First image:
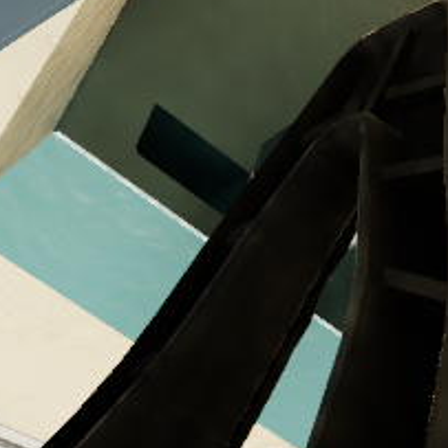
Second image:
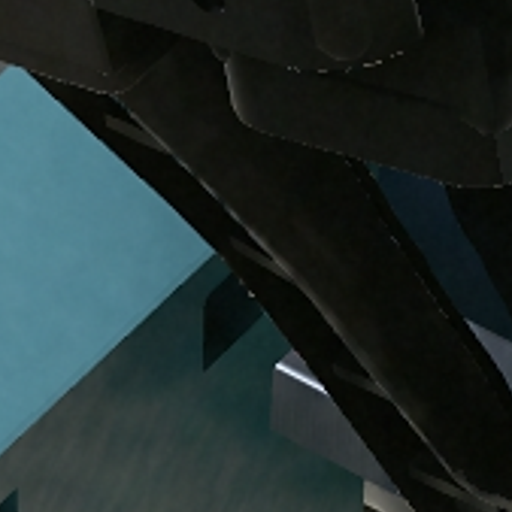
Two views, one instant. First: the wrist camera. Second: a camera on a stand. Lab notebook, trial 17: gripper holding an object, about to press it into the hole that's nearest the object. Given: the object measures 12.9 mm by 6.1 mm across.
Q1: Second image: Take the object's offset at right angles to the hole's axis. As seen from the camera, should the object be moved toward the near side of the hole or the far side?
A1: far
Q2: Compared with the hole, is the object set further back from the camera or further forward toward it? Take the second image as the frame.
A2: Further forward
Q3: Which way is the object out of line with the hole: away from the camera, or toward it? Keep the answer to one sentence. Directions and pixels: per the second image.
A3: It is out of line toward the camera.
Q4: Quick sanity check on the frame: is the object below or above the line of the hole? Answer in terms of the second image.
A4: Below
